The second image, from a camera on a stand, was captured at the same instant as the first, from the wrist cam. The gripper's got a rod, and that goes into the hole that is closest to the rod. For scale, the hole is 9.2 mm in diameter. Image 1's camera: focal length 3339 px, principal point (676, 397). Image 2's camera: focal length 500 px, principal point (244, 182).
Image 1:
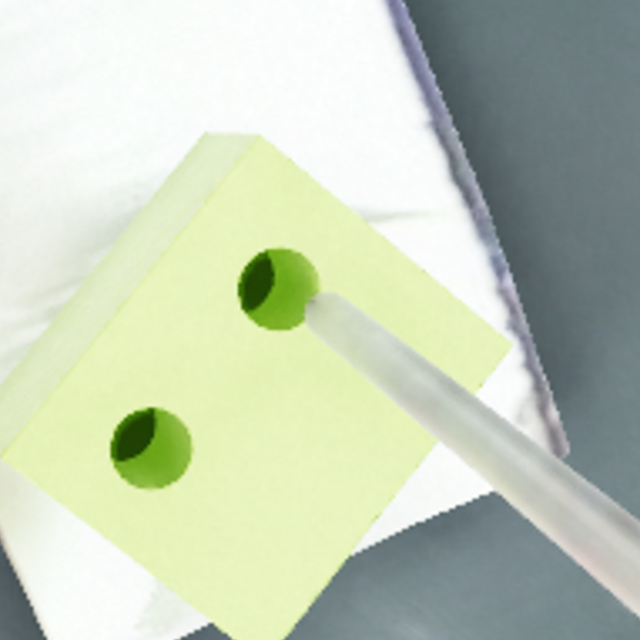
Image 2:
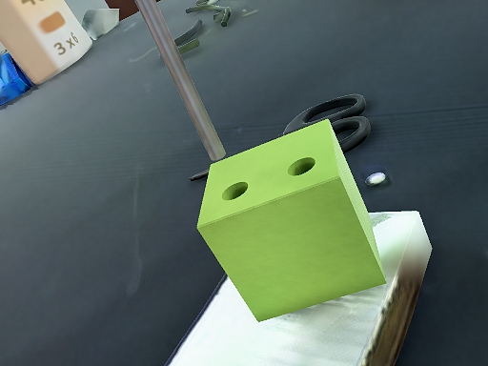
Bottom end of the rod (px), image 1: (327, 314)
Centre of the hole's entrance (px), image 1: (279, 289)
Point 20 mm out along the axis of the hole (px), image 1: (310, 298)
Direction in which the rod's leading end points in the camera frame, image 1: [-0.26, -0.15, 0.95]
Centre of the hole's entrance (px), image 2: (234, 191)
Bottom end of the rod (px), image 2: (218, 156)
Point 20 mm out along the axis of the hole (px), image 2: (204, 138)
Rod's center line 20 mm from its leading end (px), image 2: (191, 98)
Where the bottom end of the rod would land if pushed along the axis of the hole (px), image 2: (234, 184)
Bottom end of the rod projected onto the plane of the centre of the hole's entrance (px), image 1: (309, 308)
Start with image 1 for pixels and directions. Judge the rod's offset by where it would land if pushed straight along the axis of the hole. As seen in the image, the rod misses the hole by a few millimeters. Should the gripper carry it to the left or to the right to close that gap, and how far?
To the left, 3 mm
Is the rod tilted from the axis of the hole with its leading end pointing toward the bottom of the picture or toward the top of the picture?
Up
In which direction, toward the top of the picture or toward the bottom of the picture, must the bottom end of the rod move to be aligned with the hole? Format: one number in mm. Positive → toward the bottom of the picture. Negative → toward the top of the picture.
-2
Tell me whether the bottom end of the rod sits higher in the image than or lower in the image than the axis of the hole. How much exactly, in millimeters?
Lower, 2 mm
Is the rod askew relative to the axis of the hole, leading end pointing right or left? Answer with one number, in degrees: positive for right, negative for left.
1
